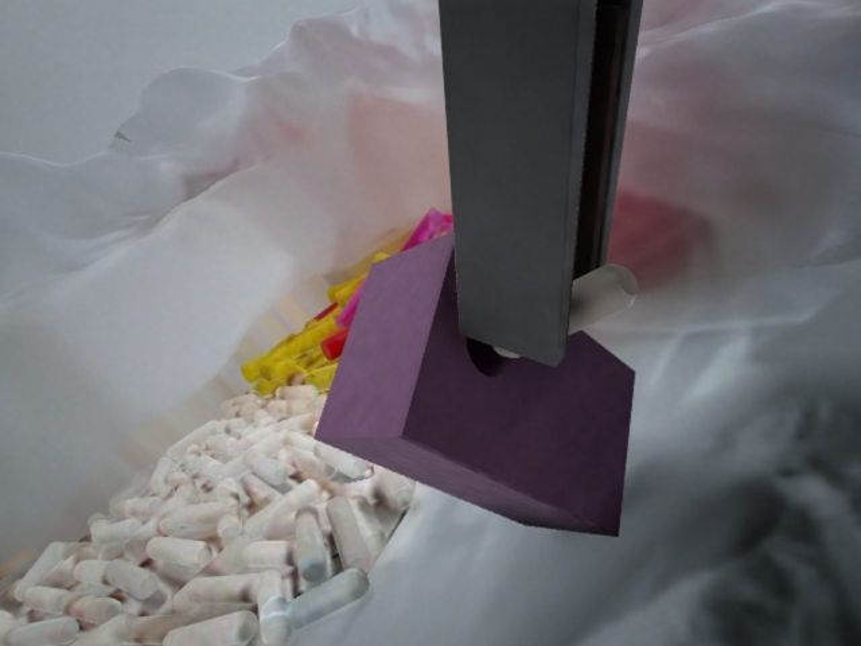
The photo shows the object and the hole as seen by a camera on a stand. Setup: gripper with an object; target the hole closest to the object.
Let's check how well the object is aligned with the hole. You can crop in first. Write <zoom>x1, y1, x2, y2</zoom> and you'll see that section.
<zoom>450, 230, 670, 450</zoom>
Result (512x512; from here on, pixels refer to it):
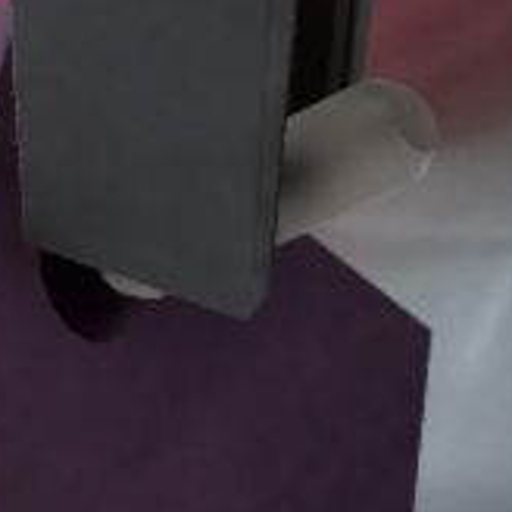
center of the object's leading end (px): (118,259)
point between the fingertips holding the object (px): (187,209)
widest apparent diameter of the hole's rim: 160 px
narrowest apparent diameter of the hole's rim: 106 px
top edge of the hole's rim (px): (81,182)
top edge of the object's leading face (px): (105,219)
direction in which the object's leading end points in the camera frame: [-0.56, 0.33, 0.76]
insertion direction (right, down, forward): [-0.66, 0.16, 0.73]
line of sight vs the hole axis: 48°
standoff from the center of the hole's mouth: 2 mm
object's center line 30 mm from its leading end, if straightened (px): (422,204)
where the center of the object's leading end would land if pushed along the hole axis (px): (98,263)

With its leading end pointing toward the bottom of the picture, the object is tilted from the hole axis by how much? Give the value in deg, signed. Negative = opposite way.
11

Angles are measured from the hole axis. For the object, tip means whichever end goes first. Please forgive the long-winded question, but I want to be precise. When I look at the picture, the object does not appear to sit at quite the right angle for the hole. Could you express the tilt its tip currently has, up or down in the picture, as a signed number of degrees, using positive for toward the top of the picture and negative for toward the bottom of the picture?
-11°

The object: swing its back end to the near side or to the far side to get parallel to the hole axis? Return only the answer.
far side

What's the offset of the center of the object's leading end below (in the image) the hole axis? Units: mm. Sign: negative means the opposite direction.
0

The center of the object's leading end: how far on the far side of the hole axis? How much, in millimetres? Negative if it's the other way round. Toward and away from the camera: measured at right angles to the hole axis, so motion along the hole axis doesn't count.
0
